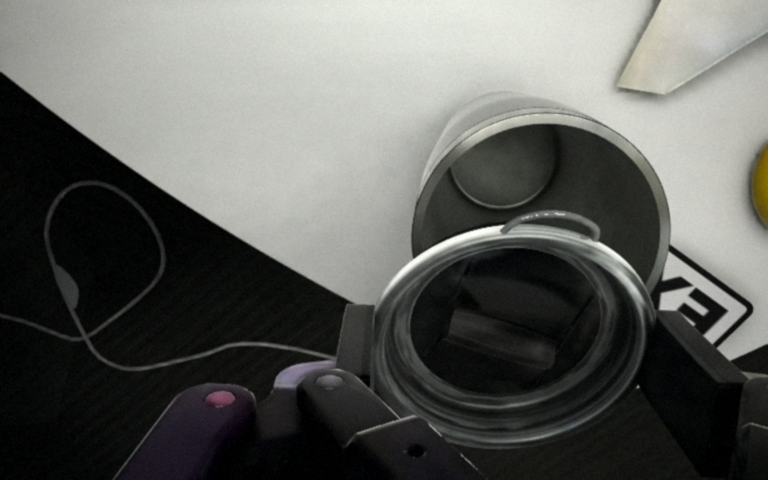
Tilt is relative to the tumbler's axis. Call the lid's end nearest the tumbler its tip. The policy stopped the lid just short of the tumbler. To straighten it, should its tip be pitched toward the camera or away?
Its tip should be pitched away from the camera.

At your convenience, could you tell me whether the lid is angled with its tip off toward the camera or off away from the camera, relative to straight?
Toward

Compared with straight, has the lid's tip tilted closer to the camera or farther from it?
Closer to the camera.

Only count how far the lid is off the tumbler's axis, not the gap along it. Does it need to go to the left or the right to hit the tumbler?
right

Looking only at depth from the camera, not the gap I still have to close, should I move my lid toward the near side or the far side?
Toward the near side.
